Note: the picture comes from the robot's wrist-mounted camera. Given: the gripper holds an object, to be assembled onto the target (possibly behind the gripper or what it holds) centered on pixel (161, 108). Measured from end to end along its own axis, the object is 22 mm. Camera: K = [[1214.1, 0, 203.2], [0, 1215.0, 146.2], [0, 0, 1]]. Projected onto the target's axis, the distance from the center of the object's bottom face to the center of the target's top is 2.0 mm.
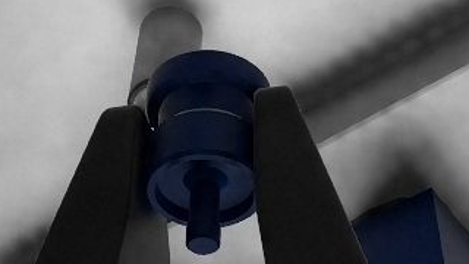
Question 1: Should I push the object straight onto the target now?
No. Swing the object's back end 11 deg to the near side, pivoting on its leading end. Shift the object 5.3 mm left and 4.4 mm to the far side. Then slide it straight on.
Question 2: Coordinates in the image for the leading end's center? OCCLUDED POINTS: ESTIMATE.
(208, 92)
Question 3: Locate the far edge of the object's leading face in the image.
(203, 134)
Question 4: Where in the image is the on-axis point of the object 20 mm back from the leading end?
(203, 228)
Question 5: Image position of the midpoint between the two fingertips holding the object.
(198, 118)
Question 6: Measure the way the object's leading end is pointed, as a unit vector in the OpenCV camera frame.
[0.03, -0.74, 0.67]
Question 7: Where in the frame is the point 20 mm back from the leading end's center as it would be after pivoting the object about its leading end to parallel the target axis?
(200, 202)
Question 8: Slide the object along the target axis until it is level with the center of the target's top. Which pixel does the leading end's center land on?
(209, 82)
